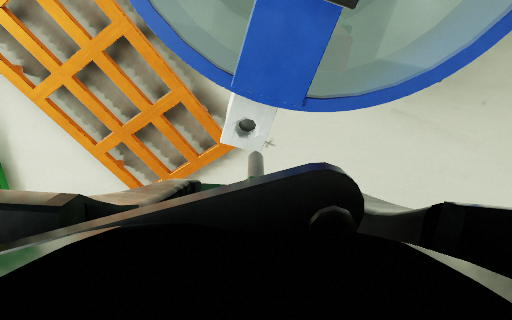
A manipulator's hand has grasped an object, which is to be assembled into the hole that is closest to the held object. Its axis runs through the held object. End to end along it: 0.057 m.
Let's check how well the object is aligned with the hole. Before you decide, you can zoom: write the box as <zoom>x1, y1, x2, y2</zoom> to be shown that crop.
<zoom>210, 100, 320, 210</zoom>
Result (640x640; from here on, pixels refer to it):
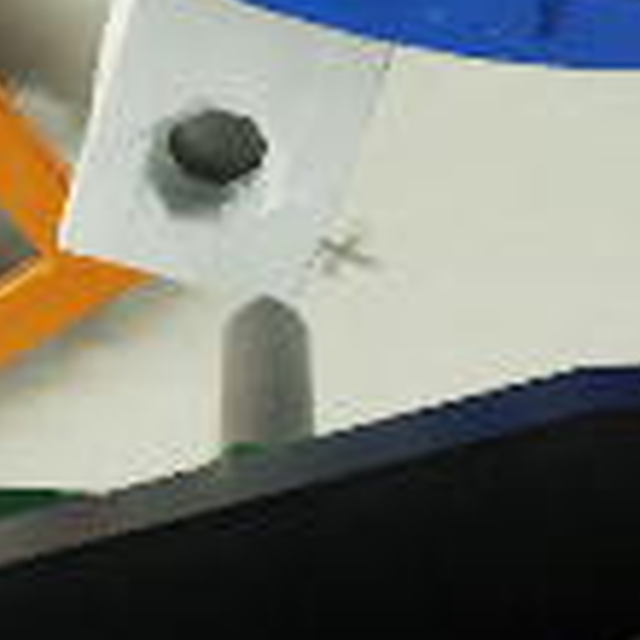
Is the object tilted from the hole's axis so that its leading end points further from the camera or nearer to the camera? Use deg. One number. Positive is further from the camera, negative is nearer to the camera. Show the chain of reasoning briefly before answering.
Leading end at [266, 306]
10 mm back along its center line: [266, 378]
If it were straight, that would be at [266, 390]
The difference has a component of 11.0 px nearer to the camera
At about 12.83 px/mm, that's 11.0 / 12.83 = 0.9 mm
Its rear end leans asin(0.9 / 10) = 5° that way, so its leading end points further from the camera
Answer: 5
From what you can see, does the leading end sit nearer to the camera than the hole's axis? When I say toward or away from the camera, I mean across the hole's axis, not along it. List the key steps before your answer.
Leading end at [266, 306], hole at [217, 165]
Gap along the axis ≈ 8.1 mm
Pushed straight in, it lands at [265, 246]
Its miss has a component of 80.9 px further from the camera
Scale that way ≈ 12.3 px/mm
Offset = 80.9 / 12.3 = 6.6 mm
Answer: no
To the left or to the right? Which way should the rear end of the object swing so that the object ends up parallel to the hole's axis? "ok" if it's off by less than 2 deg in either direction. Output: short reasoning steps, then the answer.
Leading end at [266, 306]
10 mm back along its center line: [266, 378]
If it were straight, that would be at [266, 390]
The difference has a component of 0.2 px to the left
At about 15.57 px/mm, that's 0.2 / 15.57 = 0.0 mm
Its rear end leans asin(0.0 / 10) = 0° that way
Answer: ok
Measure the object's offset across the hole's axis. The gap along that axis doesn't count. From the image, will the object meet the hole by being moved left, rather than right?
Yes
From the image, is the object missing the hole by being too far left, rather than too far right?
No
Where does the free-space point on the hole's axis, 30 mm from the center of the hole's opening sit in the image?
[208, 413]
